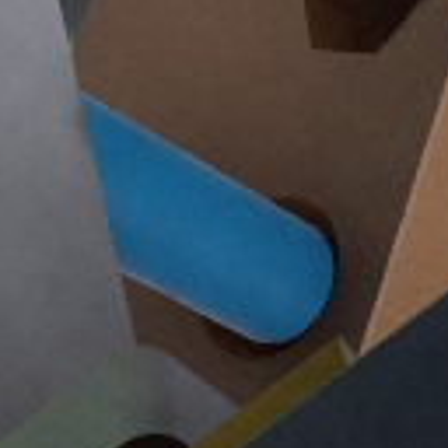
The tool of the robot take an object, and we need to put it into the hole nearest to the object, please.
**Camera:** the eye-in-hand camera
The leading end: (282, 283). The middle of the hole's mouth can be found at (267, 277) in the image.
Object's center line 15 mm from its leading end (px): (187, 231)
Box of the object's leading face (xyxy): [231, 223, 335, 344]
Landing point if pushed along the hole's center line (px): (289, 287)
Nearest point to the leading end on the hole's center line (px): (261, 273)

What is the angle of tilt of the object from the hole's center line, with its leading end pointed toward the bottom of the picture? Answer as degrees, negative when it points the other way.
-1.3

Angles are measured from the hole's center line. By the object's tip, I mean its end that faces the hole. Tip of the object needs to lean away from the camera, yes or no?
No

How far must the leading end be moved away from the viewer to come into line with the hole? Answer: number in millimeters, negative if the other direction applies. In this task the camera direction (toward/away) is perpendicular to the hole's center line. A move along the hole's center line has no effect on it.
3.1
